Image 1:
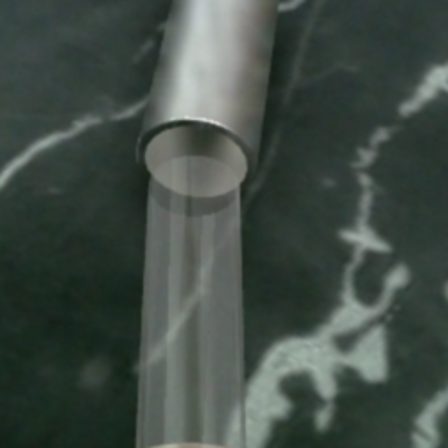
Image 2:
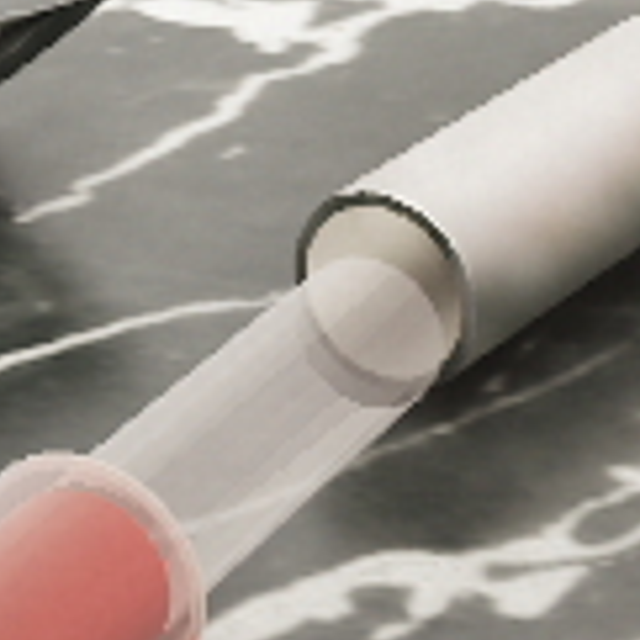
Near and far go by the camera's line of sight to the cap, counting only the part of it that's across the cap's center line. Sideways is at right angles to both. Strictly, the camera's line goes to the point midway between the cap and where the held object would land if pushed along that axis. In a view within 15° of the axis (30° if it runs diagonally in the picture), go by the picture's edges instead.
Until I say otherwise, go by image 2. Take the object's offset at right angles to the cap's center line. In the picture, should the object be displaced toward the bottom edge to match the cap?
No
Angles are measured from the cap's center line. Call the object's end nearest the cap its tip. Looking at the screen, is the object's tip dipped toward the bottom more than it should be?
No
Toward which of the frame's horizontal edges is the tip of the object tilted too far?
Toward the top edge
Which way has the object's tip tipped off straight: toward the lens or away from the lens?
Away from the lens, by 6°.
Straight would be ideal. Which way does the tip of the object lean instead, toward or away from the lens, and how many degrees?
Away from the lens, 6°
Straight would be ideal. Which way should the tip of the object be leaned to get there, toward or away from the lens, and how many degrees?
Toward the lens, 6°
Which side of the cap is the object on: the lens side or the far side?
the far side
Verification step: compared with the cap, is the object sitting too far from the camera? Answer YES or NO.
YES
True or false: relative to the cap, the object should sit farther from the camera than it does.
False
